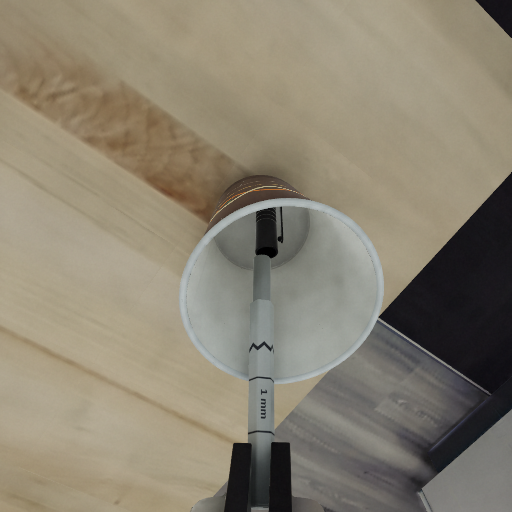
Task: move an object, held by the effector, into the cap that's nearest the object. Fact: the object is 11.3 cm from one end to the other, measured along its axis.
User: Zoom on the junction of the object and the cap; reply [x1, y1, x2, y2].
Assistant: [220, 230, 320, 330]
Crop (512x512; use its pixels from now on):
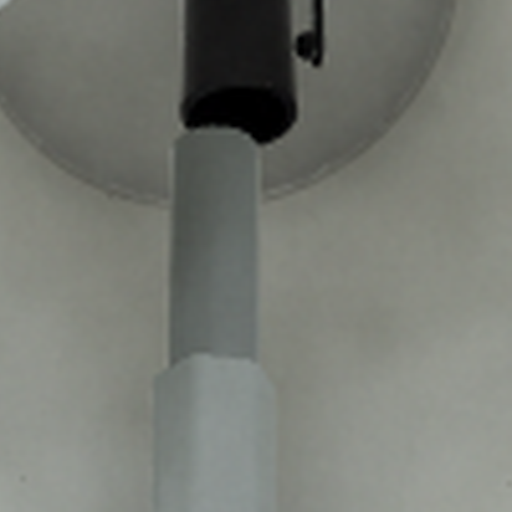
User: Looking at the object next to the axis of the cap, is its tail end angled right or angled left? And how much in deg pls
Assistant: 1° left
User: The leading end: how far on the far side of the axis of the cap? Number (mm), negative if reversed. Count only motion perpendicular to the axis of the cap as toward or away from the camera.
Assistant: -3.1
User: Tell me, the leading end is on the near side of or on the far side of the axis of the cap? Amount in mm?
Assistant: 3.1 mm to the near side
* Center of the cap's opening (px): (238, 116)
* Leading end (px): (214, 151)
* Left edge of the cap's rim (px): (189, 116)
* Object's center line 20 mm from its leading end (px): (214, 321)
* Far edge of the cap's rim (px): (239, 144)
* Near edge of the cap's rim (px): (238, 86)
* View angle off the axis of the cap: 54°
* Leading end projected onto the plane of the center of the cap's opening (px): (214, 99)
